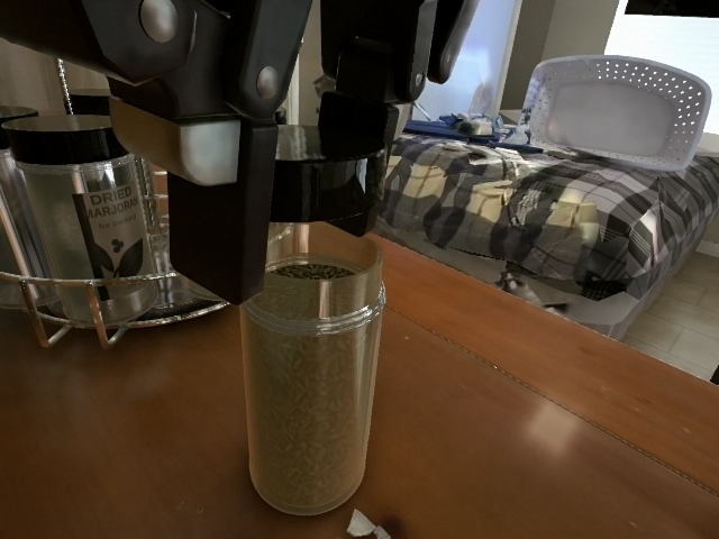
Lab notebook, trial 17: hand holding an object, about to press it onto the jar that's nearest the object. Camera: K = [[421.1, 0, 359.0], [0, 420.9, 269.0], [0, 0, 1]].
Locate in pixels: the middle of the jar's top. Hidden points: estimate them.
(314, 248)

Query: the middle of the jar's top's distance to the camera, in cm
12.0 cm

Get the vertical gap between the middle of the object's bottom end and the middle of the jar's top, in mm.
18 mm

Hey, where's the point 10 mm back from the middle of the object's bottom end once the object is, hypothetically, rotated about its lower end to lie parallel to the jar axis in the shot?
(293, 149)

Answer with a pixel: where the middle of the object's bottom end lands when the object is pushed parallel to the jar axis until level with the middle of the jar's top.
(293, 257)

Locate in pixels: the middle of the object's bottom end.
(293, 190)

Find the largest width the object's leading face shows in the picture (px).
185 px

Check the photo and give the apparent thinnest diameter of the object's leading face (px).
55 px

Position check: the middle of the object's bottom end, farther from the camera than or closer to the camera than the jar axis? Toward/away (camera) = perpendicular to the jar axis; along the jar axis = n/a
Closer

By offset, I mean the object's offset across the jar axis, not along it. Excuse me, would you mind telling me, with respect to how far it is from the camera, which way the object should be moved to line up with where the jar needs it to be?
Farther from the camera

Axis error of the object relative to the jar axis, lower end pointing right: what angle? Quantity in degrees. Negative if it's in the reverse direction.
+1

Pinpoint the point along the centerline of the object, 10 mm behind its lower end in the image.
(292, 150)
